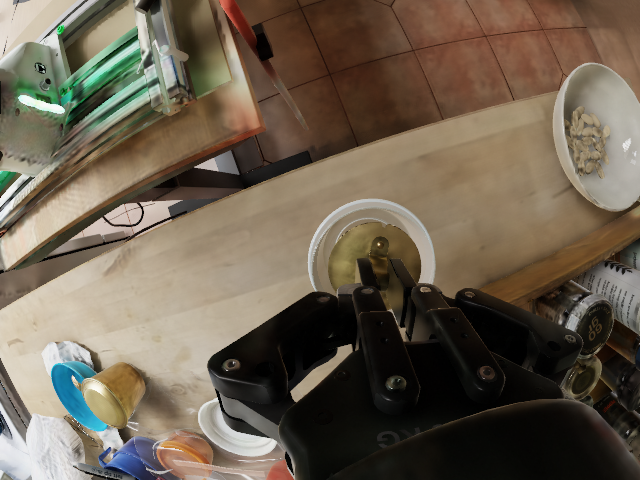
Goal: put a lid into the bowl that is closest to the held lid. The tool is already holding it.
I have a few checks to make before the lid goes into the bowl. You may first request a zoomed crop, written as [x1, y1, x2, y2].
[260, 120, 510, 370]
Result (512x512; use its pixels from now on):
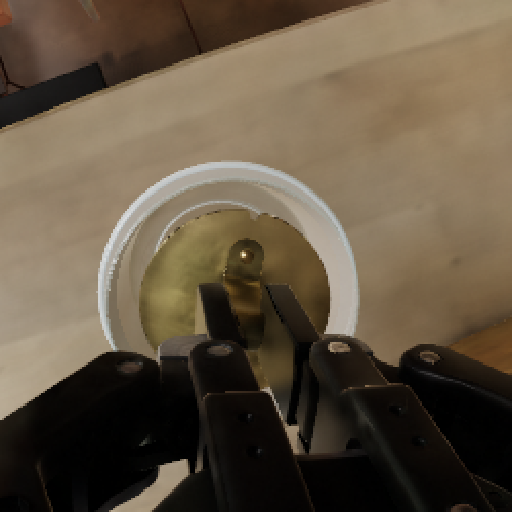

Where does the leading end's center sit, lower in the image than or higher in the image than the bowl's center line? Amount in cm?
higher, 0.44 cm

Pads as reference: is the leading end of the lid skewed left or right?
right

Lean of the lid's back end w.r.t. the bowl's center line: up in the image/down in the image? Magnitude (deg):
down, 1.4 degrees

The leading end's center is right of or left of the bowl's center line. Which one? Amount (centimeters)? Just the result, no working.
left, 0.07 cm
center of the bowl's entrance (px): [234, 307]
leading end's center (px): [235, 304]
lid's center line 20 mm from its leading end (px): [239, 322]
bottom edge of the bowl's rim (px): [228, 423]
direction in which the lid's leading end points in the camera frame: [0.11, -0.18, 0.98]

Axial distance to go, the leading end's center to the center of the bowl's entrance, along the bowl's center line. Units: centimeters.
Can't tell exactly at this size: about 0.10 to 2.30 cm. A closer look would settle it.
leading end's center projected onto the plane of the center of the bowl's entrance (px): [232, 295]
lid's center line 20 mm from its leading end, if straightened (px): [241, 321]
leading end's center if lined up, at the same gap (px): [237, 317]
